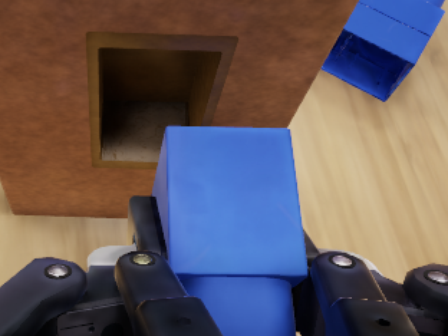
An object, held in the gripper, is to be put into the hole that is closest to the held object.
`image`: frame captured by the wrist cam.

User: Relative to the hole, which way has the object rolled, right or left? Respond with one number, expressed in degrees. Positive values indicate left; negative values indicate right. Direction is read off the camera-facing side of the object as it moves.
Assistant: -1
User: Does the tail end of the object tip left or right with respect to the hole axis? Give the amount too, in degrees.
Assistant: right, 1 degree
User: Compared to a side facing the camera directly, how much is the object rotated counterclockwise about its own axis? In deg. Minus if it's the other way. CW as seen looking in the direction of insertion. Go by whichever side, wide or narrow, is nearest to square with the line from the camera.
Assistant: -11
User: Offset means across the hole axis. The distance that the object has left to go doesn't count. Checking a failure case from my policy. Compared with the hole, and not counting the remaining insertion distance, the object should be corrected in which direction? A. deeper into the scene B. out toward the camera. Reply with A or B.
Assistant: B
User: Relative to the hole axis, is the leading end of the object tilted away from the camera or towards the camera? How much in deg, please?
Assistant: towards, 1 degree
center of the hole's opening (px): [151, 114]
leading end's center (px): [207, 178]
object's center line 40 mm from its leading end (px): [215, 313]
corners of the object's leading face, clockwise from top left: [165, 125], [291, 127], [236, 217], [146, 215]
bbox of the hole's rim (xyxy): [98, 47, 222, 163]
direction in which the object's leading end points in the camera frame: [0.01, -0.92, 0.40]
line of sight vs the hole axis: 58 degrees
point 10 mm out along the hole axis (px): [151, 142]
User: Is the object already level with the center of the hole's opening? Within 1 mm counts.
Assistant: no
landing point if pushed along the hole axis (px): [204, 119]
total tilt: 1 degree
